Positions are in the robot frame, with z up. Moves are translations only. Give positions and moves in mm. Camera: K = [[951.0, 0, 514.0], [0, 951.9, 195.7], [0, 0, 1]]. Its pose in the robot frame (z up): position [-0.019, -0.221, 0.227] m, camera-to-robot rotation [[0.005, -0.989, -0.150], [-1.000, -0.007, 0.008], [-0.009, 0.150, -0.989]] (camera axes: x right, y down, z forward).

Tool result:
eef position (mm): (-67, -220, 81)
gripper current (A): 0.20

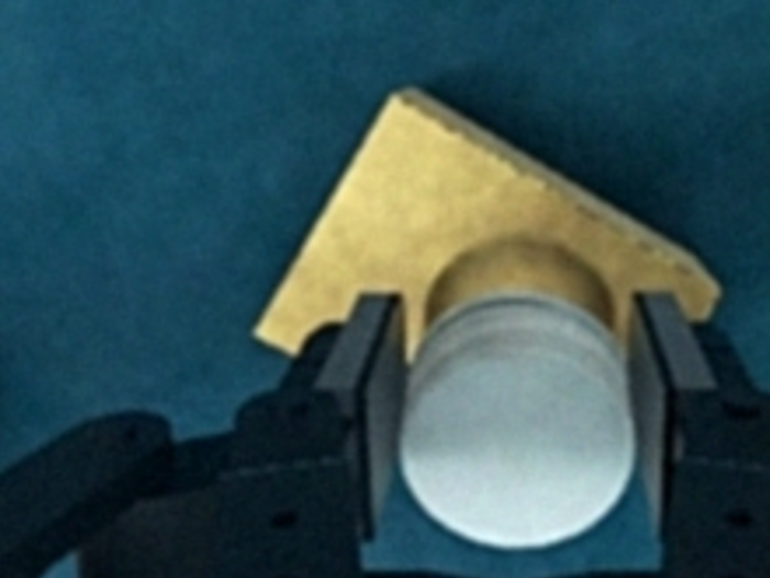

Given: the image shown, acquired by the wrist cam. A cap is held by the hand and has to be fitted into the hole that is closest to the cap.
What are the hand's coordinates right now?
(-67, -220, 81)
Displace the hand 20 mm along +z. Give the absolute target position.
(-67, -220, 101)
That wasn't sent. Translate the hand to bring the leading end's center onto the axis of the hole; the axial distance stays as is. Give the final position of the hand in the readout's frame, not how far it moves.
(-68, -220, 81)
